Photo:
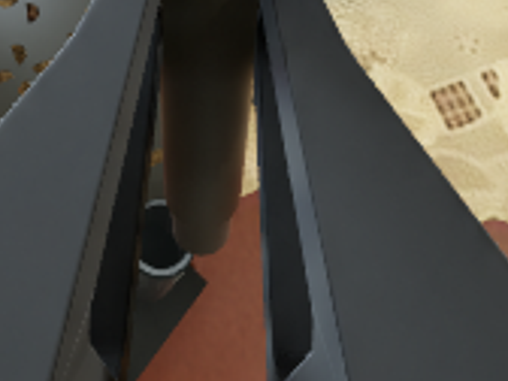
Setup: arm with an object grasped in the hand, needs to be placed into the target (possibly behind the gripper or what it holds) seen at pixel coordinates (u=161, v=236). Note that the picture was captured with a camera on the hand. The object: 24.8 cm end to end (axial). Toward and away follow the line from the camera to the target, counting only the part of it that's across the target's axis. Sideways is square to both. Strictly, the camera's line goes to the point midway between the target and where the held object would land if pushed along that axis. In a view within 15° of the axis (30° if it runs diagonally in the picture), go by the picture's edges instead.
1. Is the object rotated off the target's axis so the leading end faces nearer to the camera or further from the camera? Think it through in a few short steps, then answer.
Leading end at [201, 226]
50 mm back along its center line: [205, 103]
If it were straight, that would be at [246, 147]
The difference has a component of 20.3 px further from the camera
At about 5.23 px/mm, that's 20.3 / 5.23 = 3.9 mm
Its top leans asin(3.9 / 50) = 4° that way, so its leading end points nearer to the camera
Final answer: nearer

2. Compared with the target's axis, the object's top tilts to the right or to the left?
left

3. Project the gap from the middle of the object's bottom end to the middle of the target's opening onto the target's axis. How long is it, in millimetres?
Can't tell exactly from this far: roughly 9 to 29 mm. A closer look would help.

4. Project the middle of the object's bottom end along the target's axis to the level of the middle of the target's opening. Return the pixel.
[192, 241]

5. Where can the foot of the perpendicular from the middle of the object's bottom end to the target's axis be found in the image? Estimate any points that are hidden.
[168, 219]
